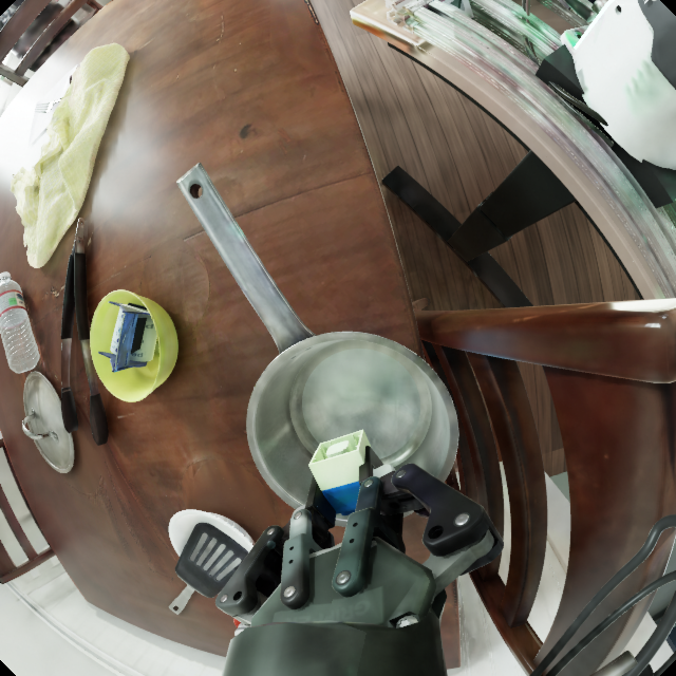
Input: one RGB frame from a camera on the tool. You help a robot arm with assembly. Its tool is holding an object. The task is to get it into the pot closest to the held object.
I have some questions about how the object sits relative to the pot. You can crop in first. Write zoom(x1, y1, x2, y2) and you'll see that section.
zoom(170, 270, 540, 640)
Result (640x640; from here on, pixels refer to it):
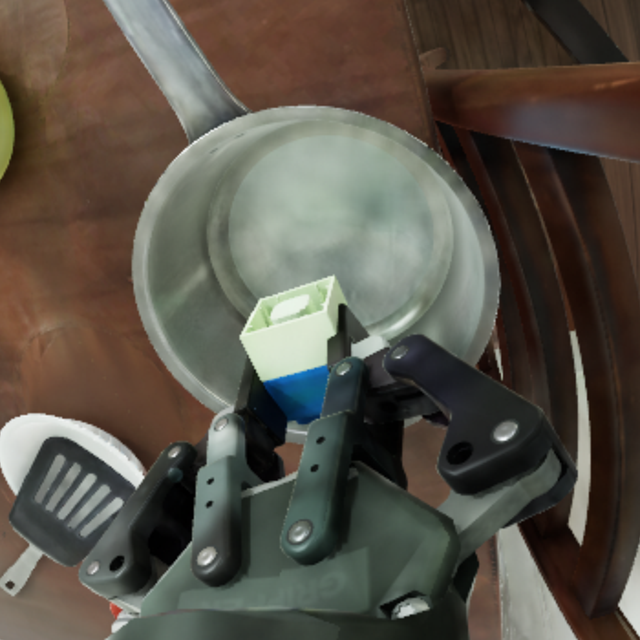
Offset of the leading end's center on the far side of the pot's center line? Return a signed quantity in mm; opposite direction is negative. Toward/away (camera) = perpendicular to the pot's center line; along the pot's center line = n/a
7.9
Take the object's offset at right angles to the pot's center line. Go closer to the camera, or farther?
Closer.
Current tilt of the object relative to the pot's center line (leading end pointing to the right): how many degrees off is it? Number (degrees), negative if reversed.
-1
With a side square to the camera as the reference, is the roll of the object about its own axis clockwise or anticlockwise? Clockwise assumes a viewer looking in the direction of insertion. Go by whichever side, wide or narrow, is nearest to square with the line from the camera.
anticlockwise
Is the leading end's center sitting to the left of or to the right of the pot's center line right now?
right
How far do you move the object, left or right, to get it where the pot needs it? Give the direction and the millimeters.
7.0 mm left
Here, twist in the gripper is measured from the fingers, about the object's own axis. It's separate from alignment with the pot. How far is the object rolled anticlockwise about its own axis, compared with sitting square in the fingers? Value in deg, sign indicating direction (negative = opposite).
-11
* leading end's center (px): (315, 329)
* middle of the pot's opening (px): (307, 297)
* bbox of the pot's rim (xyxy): [139, 114, 491, 439]
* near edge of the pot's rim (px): (362, 122)
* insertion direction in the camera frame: [0.18, -0.10, 0.98]
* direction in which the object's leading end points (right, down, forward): [0.16, -0.10, 0.98]
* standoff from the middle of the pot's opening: 9.7 mm
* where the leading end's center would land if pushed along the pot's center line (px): (318, 318)
